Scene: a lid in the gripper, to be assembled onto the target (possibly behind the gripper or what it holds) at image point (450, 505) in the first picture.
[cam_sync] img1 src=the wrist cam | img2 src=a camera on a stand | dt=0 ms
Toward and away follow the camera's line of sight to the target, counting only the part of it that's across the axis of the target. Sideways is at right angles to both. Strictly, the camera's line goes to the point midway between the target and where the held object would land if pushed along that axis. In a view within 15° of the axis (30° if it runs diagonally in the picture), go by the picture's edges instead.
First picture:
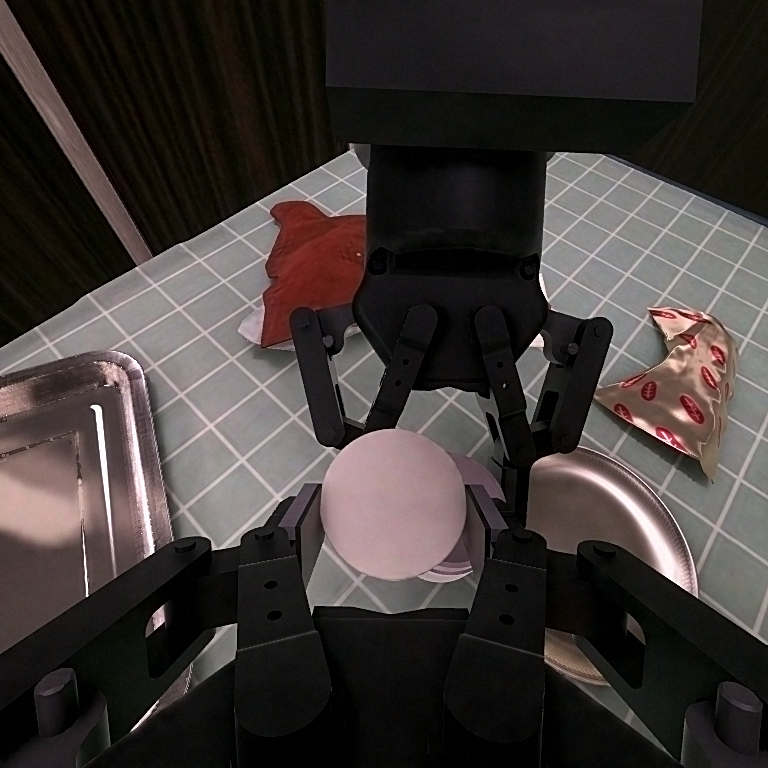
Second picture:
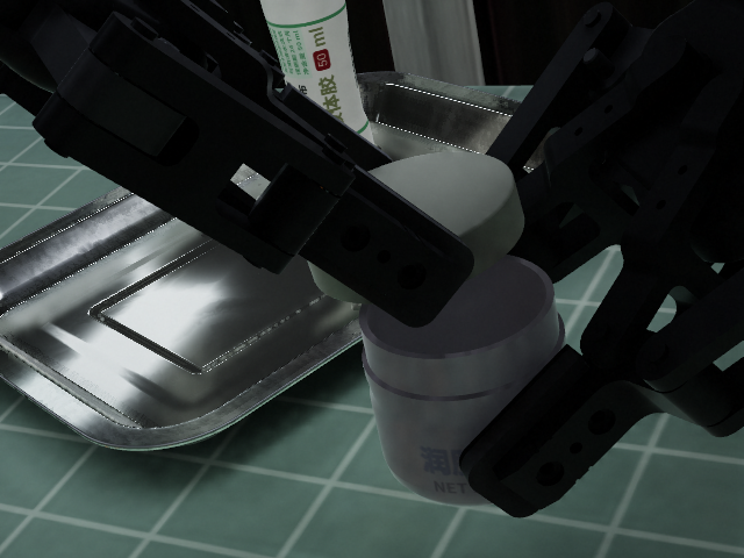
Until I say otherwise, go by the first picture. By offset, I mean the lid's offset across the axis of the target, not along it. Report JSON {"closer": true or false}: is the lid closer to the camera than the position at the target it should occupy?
{"closer": true}
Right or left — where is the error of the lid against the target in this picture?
Left
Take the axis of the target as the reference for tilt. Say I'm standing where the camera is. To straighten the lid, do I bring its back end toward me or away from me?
Away
